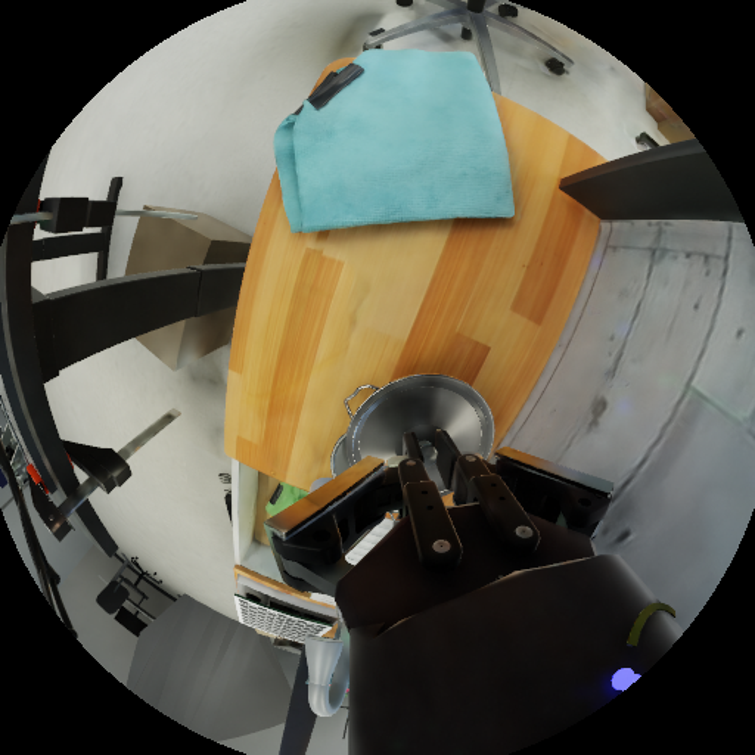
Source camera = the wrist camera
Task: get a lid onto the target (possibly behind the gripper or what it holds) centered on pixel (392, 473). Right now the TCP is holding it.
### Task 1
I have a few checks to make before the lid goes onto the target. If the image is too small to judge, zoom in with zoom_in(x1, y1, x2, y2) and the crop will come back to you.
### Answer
zoom_in(280, 260, 590, 570)
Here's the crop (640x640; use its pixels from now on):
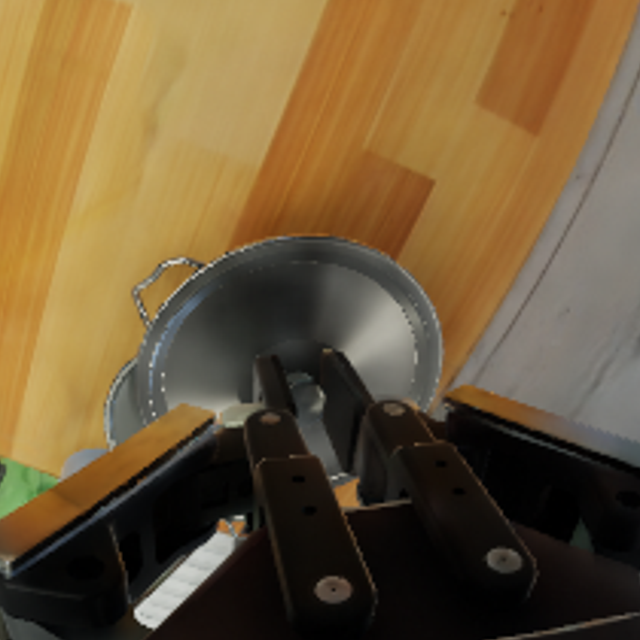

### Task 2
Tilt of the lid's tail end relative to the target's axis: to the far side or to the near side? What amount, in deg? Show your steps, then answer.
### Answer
Leading end at [293, 381]
10 mm back along its center line: [299, 399]
If it were straight, that would be at [294, 400]
The difference has a component of 1.3 px to the near side
At about 2.61 px/mm, that's 1.3 / 2.61 = 0.5 mm
Its tail end leans asin(0.5 / 10) = 3° that way, so its leading end points to the far side
Final answer: Near side, 3°

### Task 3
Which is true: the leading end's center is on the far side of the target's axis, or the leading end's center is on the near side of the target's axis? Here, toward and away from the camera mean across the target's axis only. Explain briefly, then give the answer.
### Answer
Leading end at [293, 381], target at [232, 439]
Gap along the axis ≈ 12.6 mm
Pushed straight on, it lands at [292, 359]
Its miss has a component of 81.5 px to the near side
Scale that way ≈ 2.21 px/mm
Offset = 81.5 / 2.21 = 36.9 mm
Final answer: Near side
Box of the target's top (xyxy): [102, 327, 364, 521]
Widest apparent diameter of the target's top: 262 px
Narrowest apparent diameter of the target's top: 194 px
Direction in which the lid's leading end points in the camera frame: [-0.02, -0.33, 0.94]
